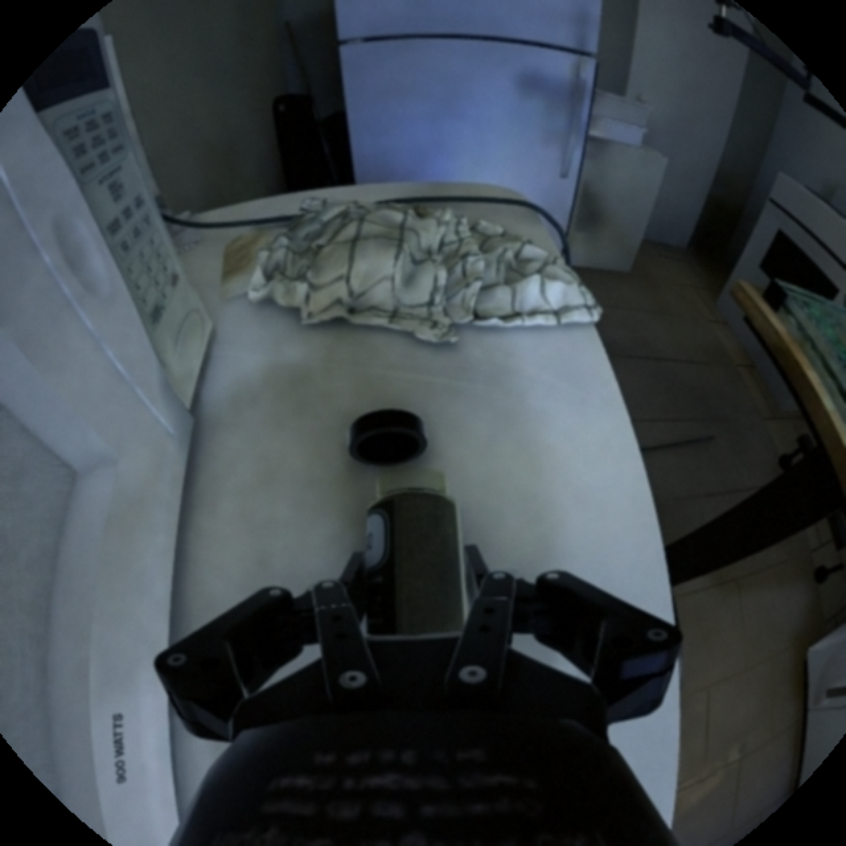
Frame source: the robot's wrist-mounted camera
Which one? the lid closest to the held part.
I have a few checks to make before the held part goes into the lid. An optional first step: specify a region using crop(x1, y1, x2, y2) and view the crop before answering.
crop(230, 340, 560, 670)
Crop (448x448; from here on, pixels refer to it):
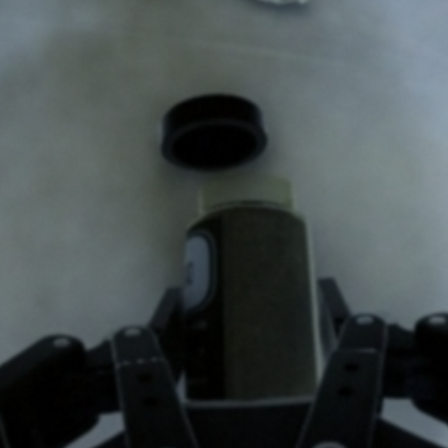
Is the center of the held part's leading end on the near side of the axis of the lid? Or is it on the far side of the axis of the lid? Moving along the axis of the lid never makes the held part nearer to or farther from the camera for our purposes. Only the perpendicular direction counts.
near side
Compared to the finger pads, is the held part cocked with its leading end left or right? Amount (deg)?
1 degree right
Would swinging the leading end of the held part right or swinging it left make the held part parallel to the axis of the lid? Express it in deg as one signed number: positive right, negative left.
-6
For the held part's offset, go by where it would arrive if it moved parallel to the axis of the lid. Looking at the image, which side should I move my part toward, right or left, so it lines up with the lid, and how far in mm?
Left, 10.5 mm
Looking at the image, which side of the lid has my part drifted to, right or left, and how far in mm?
Right, 10.5 mm
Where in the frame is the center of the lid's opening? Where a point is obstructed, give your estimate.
(214, 147)
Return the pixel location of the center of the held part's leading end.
(247, 193)
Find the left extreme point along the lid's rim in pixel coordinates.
(172, 152)
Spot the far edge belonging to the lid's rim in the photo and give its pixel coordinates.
(217, 167)
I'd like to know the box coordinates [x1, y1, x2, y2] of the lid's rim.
[172, 125, 256, 167]
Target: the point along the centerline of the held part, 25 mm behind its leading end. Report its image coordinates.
(249, 258)
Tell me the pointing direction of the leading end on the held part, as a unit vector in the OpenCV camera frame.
[-0.04, -0.84, 0.54]
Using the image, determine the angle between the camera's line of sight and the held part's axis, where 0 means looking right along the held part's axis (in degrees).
66
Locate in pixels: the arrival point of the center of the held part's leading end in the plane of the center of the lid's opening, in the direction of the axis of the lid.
(238, 131)
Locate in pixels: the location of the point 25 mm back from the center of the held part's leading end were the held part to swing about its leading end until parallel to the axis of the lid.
(256, 258)
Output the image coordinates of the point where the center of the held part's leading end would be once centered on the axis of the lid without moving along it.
(220, 207)
